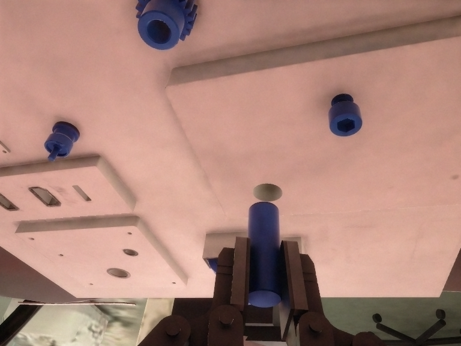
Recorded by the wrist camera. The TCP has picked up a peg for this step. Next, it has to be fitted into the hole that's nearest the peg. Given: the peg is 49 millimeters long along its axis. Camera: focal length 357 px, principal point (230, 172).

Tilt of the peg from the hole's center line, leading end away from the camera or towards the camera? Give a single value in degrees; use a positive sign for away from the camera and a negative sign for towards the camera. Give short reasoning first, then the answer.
Leading end at (263, 210)
30 mm back along its center line: (263, 260)
If it were straight, that would be at (261, 263)
The difference has a component of 3.2 px towards the camera
At about 0.97 px/mm, that's 3.2 / 0.97 = 3.3 mm
Its back end leans asin(3.3 / 30) = 6° that way, so its leading end points away from the camera
Final answer: 6
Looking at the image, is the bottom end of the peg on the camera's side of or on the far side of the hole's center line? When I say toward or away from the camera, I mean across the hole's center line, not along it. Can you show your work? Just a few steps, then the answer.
Leading end at (263, 210), hole at (267, 192)
Gap along the axis ≈ 18.0 mm
Pushed straight in, it lands at (265, 184)
Its miss has a component of 8.6 px towards the camera
Scale that way ≈ 1.08 px/mm
Offset = 8.6 / 1.08 = 8.0 mm
Final answer: Camera's side
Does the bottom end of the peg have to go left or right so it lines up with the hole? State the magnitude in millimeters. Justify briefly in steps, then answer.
Leading end at (263, 210), hole at (267, 192)
Gap along the axis ≈ 18.0 mm
Pushed straight in, it lands at (265, 184)
Its miss has a component of 2.8 px left
Scale that way ≈ 1.77 px/mm
Offset = 2.8 / 1.77 = 1.6 mm
Final answer: Right, 1.6 mm
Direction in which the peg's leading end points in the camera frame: [0.07, -0.69, 0.72]
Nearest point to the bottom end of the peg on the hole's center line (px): (266, 219)
